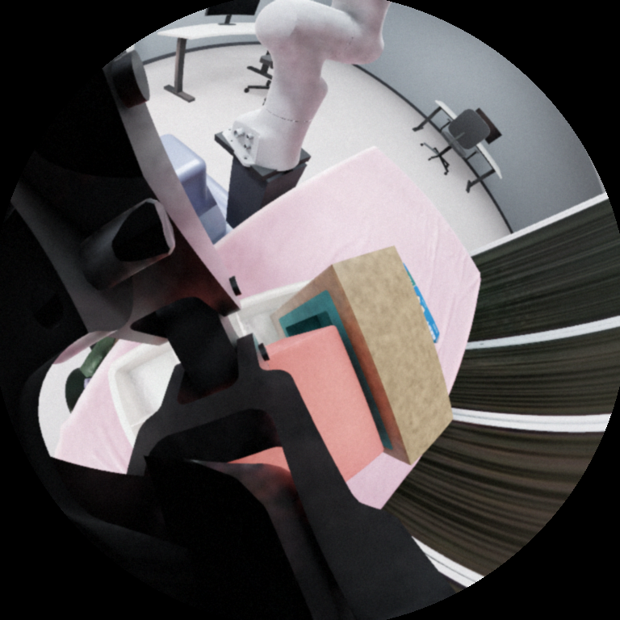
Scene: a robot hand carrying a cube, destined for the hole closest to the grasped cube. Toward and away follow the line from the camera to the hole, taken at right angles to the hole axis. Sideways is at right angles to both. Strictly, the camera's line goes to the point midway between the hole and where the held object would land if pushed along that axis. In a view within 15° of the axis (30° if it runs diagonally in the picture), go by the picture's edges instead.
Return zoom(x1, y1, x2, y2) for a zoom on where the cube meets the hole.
zoom(190, 220, 490, 520)
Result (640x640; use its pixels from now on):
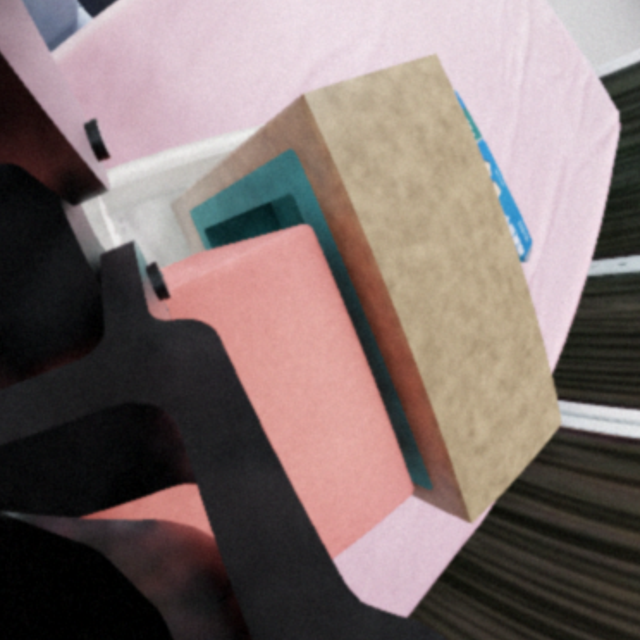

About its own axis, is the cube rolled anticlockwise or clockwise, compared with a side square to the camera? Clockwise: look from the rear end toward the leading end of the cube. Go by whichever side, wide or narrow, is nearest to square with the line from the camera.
clockwise

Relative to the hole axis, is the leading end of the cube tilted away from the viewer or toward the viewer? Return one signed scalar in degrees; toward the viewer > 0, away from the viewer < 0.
-3.9

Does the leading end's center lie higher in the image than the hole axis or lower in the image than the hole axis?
lower

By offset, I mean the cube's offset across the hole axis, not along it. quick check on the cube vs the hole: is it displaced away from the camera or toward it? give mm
toward the camera, 7.8 mm

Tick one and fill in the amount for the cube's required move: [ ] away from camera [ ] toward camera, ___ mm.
Away from camera, 7.8 mm

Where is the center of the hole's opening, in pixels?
(286, 328)

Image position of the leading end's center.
(292, 356)

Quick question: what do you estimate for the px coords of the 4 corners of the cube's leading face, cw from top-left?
(200, 251), (313, 219), (419, 490), (279, 428)

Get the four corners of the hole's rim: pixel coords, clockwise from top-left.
(203, 229), (292, 192), (404, 459), (282, 401)

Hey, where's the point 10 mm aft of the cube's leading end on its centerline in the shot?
(262, 374)

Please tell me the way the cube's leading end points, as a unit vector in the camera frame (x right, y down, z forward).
[0.82, -0.33, 0.47]

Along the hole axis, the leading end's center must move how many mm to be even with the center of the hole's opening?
5.5 mm

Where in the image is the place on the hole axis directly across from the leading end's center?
(270, 336)

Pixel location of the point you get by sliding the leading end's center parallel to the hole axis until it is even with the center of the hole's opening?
(308, 346)

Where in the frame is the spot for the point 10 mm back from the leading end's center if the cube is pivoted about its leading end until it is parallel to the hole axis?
(261, 374)

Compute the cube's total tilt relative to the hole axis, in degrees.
3.9 degrees
